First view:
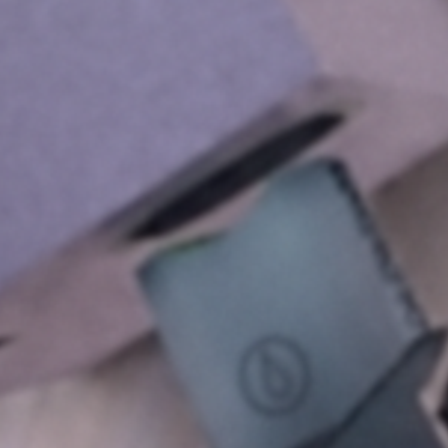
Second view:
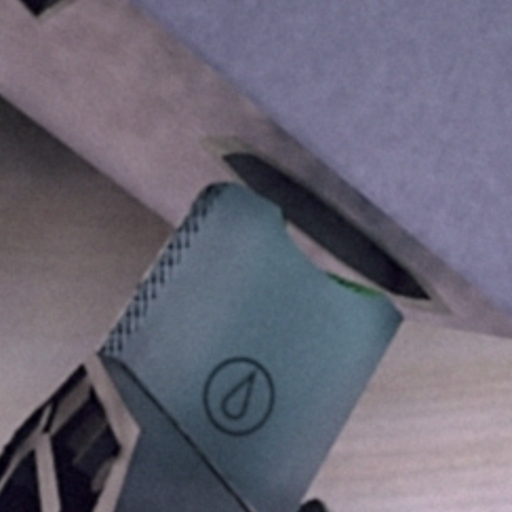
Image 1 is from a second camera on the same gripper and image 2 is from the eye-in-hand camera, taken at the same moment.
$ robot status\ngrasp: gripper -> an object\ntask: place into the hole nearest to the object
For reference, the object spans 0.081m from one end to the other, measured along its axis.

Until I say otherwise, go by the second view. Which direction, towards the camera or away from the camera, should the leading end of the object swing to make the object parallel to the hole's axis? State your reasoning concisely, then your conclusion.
If it were straight, the object would be seen about 77° from end-on
It's seen about 72° from end-on
Its rear end leans 77 - 72 = 5° towards the camera, so its leading end points away from the camera
=> towards
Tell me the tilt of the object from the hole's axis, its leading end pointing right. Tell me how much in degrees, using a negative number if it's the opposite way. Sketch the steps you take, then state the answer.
Leading end at (303, 253)
20 mm back along its center line: (201, 422)
If it were straight, that would be at (195, 420)
The difference has a component of 6.6 px right
At about 10.19 px/mm, that's 6.6 / 10.19 = 0.6 mm
Its rear end leans asin(0.6 / 20) = 2° that way, so its leading end points left
=> -2
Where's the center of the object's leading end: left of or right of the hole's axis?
left
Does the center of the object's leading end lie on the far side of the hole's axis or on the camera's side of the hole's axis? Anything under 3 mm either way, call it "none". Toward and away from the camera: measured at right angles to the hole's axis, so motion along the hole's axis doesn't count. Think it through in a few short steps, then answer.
The second view: leading end at (303, 253), hole at (326, 228)
The first view: leading end at (239, 217), hole at (237, 178)
Let g be the gap along the axis, d the offset away from the second view's camera, and s the offset to the right in the second view
s ≈ -0.6 mm
In the second view it looks 3.3 mm out along the axis: 0.97 g + 0.24 d = 3.3
In the first view it looks -1.6 mm across the axis (right is positive): 0.71 d + 0.71 s = -1.6
Solving: g = 3.8 mm, d = -1.7 mm
=> none
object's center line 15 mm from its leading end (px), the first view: (302, 349)
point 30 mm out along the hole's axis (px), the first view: (376, 440)
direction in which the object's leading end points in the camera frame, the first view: [-0.44, -0.85, 0.28]
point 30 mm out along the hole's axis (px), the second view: (166, 476)
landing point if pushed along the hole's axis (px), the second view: (324, 222)
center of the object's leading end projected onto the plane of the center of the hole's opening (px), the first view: (222, 184)
